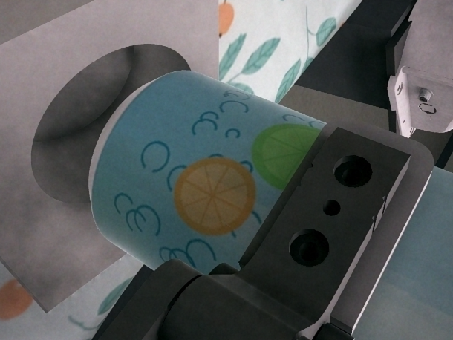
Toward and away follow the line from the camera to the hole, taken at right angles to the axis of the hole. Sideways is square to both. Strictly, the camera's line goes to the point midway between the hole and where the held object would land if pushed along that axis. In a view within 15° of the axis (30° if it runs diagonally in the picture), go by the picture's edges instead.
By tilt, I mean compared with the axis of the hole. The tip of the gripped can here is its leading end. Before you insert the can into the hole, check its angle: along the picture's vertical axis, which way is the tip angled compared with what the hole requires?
Down
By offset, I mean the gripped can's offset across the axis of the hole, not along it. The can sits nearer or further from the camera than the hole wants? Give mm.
Further, 3 mm.
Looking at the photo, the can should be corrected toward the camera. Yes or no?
Yes
